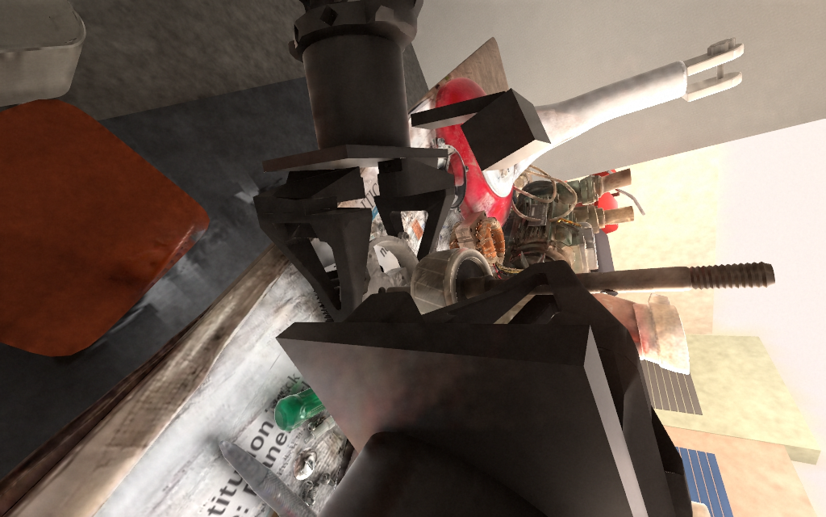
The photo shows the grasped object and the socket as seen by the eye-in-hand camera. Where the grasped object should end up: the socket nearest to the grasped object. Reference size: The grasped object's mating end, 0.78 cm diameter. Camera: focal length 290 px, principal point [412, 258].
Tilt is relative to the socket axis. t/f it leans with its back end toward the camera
true
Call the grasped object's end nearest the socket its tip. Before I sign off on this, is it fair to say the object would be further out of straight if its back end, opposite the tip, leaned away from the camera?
No
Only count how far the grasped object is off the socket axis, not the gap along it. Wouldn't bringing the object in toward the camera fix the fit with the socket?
No
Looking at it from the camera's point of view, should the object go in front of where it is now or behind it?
behind
